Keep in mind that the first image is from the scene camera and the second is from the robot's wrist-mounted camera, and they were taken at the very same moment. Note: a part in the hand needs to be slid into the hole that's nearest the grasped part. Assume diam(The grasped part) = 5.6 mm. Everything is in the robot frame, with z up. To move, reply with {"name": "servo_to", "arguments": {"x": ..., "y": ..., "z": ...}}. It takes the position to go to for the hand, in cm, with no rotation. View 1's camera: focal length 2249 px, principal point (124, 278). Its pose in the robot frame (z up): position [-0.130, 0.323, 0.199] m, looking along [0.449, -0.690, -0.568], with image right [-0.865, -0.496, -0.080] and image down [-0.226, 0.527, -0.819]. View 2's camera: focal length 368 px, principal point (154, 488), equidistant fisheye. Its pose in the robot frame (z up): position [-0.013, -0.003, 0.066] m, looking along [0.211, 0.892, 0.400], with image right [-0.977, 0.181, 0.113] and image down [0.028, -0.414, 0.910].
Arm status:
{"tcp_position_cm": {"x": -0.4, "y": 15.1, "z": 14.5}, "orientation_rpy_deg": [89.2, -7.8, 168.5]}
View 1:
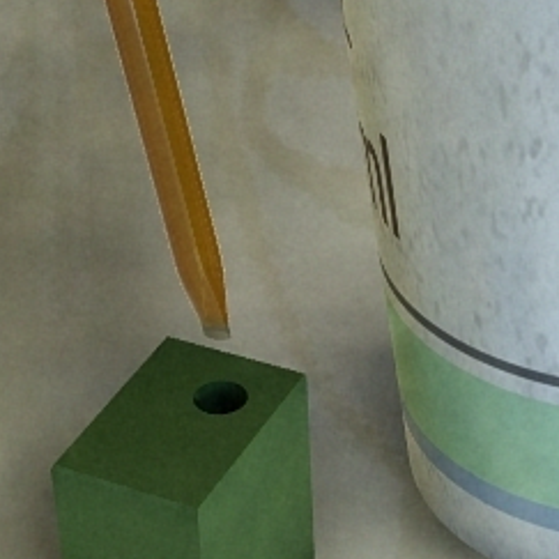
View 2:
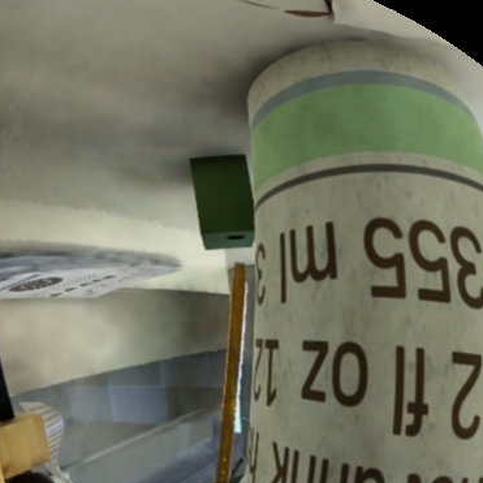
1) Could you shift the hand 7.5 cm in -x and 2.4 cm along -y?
{"name": "servo_to", "arguments": {"x": -7.9, "y": 12.7, "z": 14.5}}
